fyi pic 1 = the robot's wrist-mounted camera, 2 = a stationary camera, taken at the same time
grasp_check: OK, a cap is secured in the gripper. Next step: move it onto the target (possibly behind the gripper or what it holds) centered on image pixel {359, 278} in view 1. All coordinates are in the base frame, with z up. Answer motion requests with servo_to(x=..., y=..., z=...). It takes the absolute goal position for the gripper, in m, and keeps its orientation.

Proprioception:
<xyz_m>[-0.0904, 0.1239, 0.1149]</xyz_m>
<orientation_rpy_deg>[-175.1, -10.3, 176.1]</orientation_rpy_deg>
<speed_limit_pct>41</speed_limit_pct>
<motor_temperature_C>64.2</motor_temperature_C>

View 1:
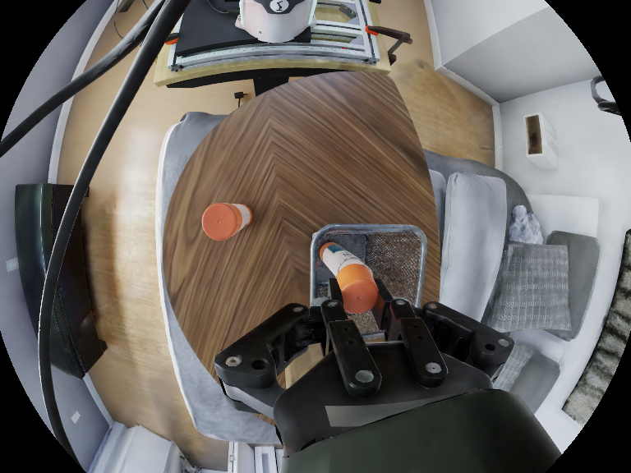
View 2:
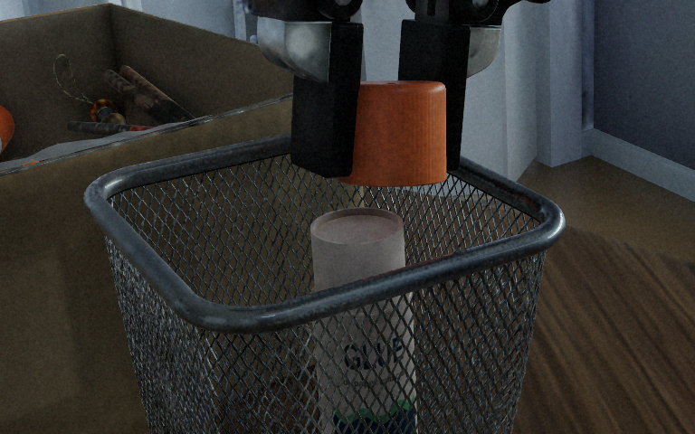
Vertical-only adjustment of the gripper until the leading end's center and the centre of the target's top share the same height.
servo_to(x=-0.0904, y=0.1239, z=0.1038)
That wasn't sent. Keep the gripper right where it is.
servo_to(x=-0.0904, y=0.1239, z=0.1149)
